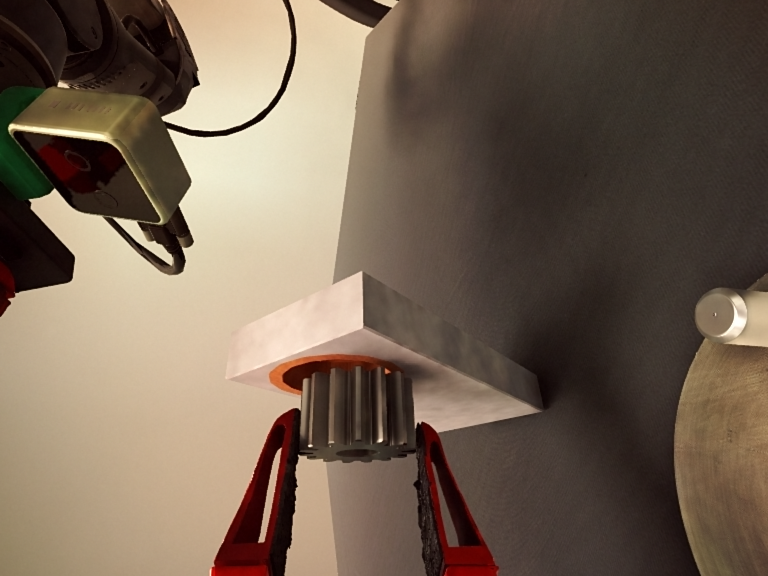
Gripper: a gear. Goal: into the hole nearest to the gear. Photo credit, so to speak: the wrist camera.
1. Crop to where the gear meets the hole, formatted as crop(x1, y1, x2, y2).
crop(180, 240, 460, 520)
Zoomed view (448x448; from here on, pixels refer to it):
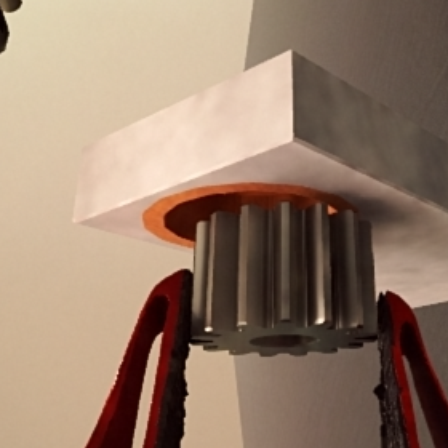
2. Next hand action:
Shift the gear 8 mm left and 6 mm away from the camera. Then guide it straight in.
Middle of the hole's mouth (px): (252, 222)
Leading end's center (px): (284, 230)
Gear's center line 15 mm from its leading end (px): (284, 294)
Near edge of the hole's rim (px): (250, 190)
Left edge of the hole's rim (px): (163, 224)
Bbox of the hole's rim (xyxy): [163, 191, 339, 248]
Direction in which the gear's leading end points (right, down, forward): [-0.03, -0.87, 0.50]
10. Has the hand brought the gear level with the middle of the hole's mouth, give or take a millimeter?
No
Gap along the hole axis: 4 mm
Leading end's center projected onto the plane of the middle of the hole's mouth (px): (283, 213)
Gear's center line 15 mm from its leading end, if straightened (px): (284, 294)
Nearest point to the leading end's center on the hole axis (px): (252, 239)
